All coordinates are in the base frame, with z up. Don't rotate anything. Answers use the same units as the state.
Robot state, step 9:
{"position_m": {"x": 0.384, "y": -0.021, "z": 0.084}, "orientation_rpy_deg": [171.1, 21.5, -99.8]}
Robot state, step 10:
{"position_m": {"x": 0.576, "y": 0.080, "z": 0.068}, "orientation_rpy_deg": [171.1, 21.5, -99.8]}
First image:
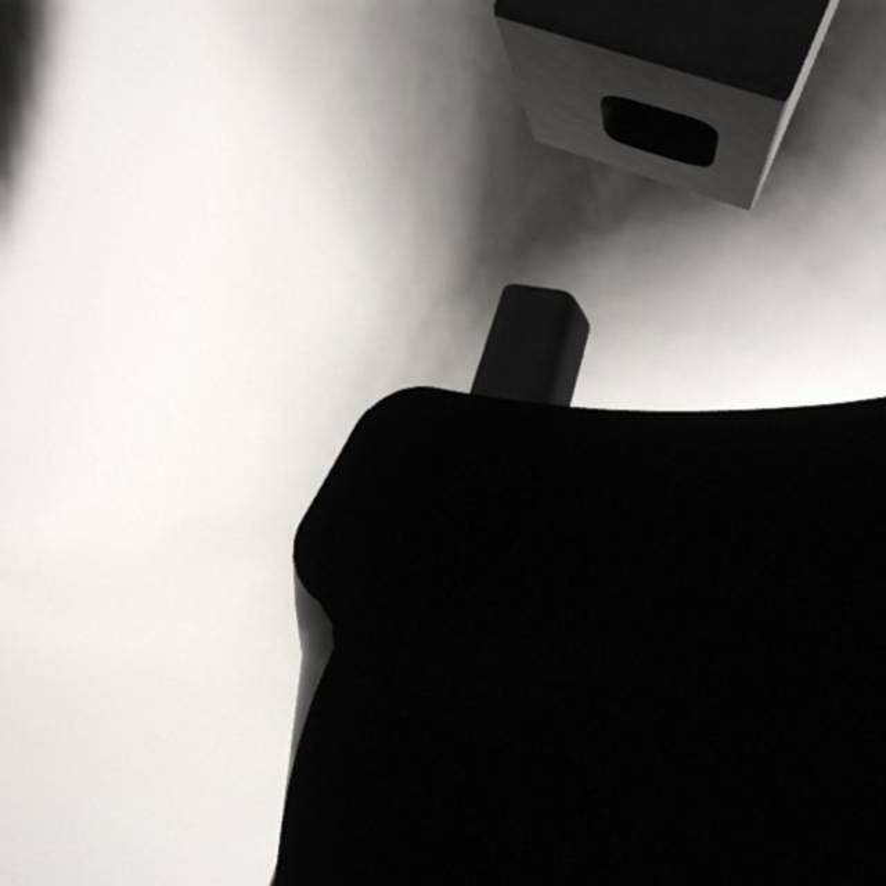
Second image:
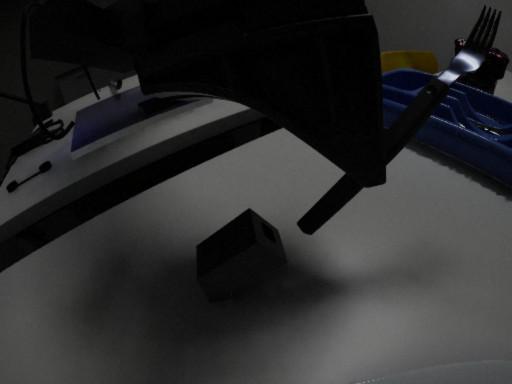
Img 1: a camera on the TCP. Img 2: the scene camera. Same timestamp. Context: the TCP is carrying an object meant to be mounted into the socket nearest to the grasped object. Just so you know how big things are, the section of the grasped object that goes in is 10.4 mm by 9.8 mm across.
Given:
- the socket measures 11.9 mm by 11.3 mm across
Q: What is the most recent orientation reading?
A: [171.1, 21.5, -99.8]
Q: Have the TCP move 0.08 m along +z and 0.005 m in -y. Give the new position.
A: {"x": 0.576, "y": 0.075, "z": 0.148}
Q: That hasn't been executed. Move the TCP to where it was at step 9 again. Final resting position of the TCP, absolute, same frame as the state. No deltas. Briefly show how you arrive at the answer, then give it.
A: Now at {"x": 0.576, "y": 0.080, "z": 0.068}
Move by {"x": -0.192, "y": -0.101, "z": 0.016}
x: 0.576 - 0.192 = 0.384
y: 0.080 - 0.101 = -0.021
z: 0.068 + 0.016 = 0.084
=> {"x": 0.384, "y": -0.021, "z": 0.084}
